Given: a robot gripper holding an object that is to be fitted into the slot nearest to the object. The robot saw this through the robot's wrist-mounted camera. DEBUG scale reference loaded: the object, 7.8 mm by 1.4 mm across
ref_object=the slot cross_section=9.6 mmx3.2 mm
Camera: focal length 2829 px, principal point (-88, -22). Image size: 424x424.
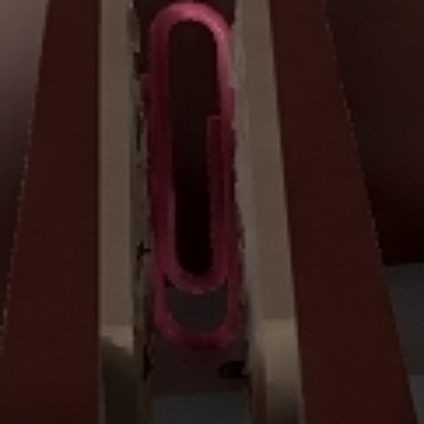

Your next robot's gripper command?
Swing the object's rear end 4 degrees to the left, pivoting on its leading end. Roll it 15 degrees anticlockwise, as seen from its rear end. Move the object 6.3 mm to the right and 2.0 mm nearer to the camera. Then push it straight in.
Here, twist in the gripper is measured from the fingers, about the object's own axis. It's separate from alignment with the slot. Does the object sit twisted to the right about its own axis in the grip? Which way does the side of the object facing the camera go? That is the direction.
No
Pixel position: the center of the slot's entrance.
(285, 365)
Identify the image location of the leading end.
(199, 350)
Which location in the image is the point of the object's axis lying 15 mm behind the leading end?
(190, 167)
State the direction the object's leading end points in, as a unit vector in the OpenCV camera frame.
[0.07, 0.96, 0.29]
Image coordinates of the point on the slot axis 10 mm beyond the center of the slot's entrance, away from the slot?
(270, 242)
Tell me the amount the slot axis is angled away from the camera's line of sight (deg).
67 degrees
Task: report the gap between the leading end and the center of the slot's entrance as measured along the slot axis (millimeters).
1.1 mm
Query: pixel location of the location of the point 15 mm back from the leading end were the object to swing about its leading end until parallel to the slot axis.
(175, 167)
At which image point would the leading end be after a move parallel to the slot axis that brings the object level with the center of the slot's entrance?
(200, 363)
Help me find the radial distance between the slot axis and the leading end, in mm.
6.7 mm
